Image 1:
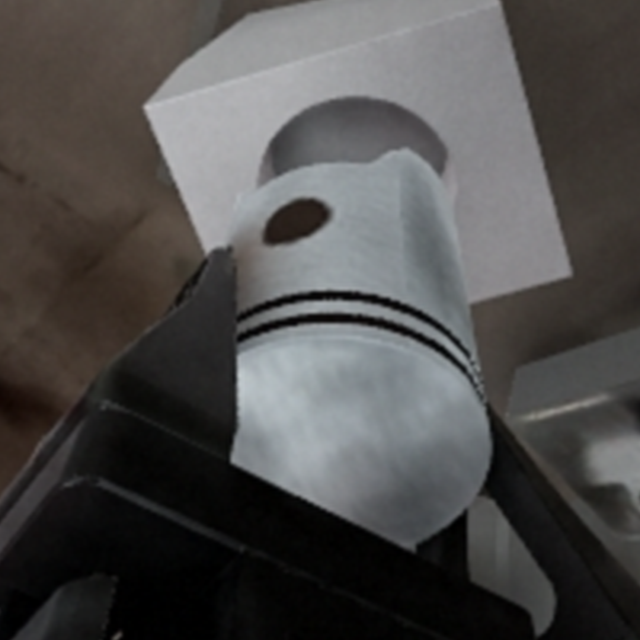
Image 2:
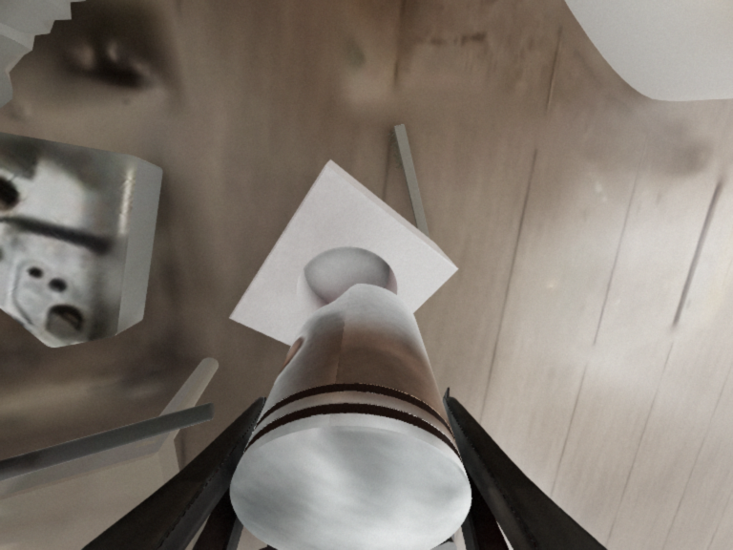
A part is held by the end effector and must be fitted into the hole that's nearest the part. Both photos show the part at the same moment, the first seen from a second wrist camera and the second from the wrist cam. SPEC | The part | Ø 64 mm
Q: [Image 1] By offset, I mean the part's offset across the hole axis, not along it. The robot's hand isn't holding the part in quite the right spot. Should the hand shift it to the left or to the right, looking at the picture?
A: It should shift it to the right.
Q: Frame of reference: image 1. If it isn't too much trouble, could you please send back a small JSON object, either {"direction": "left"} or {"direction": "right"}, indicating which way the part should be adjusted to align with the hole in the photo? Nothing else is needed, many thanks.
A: {"direction": "right"}
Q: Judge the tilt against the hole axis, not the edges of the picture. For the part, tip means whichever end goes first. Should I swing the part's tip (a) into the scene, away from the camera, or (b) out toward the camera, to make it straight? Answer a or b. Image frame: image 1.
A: a
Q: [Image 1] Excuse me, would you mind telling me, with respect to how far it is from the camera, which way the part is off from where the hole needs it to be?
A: Too near the camera
